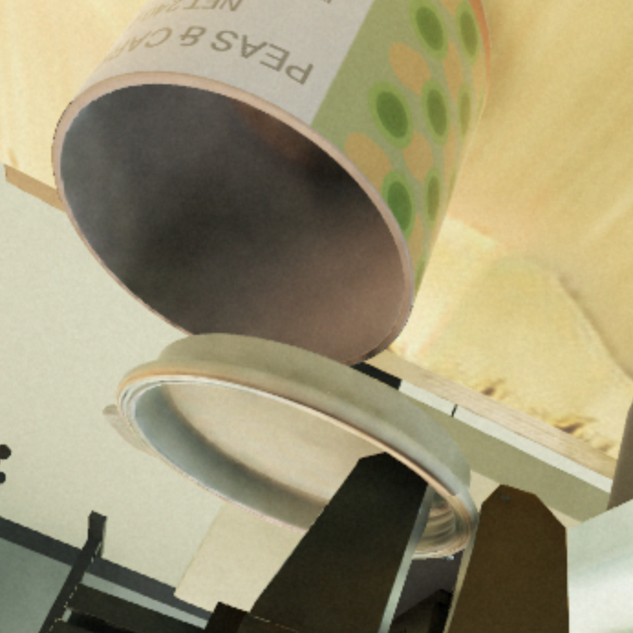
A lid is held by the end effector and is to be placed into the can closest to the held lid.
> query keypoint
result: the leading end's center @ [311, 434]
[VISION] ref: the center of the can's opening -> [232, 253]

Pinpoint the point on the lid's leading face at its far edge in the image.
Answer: [279, 477]
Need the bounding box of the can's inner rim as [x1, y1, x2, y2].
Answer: [60, 85, 402, 365]
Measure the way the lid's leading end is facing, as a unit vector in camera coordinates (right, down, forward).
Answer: [0.33, -0.87, 0.35]
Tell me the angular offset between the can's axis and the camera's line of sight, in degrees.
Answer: 53°
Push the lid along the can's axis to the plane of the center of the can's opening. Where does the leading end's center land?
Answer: [343, 354]
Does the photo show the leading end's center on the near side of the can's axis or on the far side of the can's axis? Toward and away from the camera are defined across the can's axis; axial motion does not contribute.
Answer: far side
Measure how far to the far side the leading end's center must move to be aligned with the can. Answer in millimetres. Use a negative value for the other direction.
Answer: -12.5
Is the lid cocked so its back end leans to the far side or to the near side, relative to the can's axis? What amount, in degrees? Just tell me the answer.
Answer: far side, 5°
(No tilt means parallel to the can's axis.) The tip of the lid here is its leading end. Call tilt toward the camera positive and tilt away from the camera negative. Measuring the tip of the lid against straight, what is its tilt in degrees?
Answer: +5°
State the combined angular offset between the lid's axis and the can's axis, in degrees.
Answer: 5°
